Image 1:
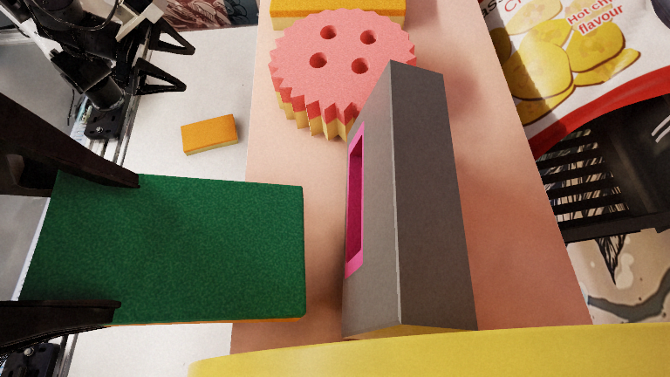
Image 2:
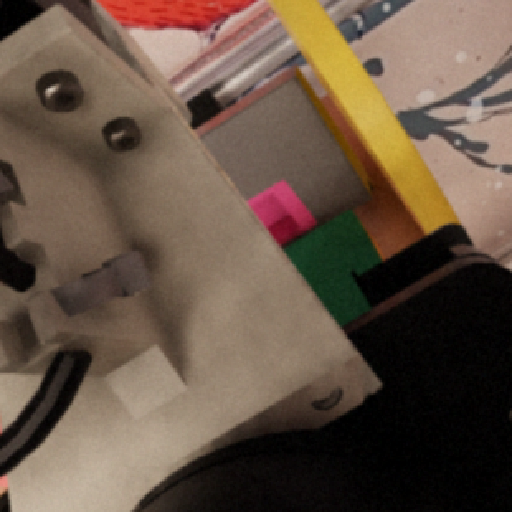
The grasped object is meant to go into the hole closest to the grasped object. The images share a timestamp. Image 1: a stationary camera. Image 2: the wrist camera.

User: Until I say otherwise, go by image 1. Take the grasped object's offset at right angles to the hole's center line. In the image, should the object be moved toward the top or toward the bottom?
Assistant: Top
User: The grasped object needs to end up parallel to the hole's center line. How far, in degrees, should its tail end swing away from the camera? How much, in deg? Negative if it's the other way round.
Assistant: +3.6
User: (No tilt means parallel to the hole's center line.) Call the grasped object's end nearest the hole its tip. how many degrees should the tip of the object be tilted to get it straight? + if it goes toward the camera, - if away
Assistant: +3.6°
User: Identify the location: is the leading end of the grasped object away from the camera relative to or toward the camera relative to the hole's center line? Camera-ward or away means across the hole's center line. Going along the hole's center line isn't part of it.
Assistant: Away
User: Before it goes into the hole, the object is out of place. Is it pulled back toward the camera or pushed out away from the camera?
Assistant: Pushed out
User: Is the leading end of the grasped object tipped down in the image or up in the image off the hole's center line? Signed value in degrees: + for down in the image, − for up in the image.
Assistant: -5.6
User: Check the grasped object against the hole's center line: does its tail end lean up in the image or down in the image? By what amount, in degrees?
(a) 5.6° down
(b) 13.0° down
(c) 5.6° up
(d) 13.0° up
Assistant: a
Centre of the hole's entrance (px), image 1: [354, 196]
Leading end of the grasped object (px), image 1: [300, 251]
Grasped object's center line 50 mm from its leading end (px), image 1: [200, 249]
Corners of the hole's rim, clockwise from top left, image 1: [362, 133], [361, 251], [346, 263], [349, 154]
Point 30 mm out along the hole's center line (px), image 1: [301, 187]
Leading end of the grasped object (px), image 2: [298, 265]
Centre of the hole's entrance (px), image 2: [226, 245]
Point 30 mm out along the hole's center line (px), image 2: [218, 276]
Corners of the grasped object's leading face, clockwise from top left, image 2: [218, 287], [352, 205], [376, 243], [246, 322]
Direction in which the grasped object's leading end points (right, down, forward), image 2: [-0.14, -0.35, 0.92]
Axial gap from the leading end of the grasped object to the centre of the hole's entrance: 24 mm
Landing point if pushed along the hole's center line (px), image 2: [298, 241]
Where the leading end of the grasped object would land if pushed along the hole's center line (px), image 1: [343, 257]
